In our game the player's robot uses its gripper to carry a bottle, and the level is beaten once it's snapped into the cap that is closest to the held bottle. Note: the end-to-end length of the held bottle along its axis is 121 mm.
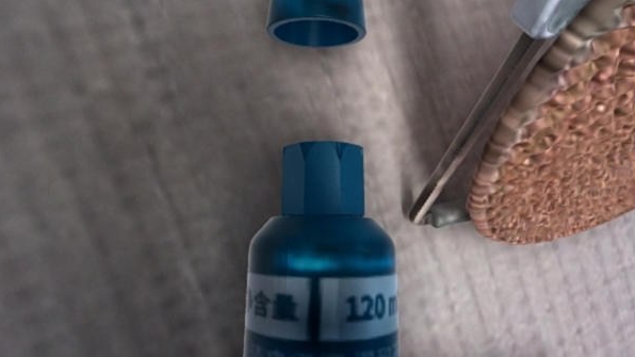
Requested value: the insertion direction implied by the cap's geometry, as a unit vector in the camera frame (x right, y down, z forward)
[0.02, -1.00, 0.09]
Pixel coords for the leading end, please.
(323, 149)
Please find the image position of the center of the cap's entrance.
(316, 34)
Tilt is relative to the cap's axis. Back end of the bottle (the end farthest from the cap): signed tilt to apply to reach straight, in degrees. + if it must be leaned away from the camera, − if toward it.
10°
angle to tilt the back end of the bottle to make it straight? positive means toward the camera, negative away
-10°
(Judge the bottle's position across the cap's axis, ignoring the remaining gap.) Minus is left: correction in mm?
-3 mm
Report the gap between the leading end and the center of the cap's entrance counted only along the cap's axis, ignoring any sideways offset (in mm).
35
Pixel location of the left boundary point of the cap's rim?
(273, 33)
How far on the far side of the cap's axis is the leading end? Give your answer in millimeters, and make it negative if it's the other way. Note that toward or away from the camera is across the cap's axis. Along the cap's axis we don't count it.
-1
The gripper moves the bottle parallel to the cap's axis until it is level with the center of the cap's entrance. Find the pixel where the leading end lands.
(326, 33)
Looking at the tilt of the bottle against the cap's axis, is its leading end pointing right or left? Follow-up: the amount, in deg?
1° left
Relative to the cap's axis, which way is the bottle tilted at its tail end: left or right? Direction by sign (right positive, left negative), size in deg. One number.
1
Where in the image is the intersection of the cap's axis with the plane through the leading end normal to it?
(313, 149)
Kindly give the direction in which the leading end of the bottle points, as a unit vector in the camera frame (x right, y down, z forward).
[0.01, -0.97, 0.25]
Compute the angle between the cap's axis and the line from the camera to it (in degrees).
72
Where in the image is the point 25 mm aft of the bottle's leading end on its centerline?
(322, 236)
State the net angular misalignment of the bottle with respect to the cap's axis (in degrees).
10
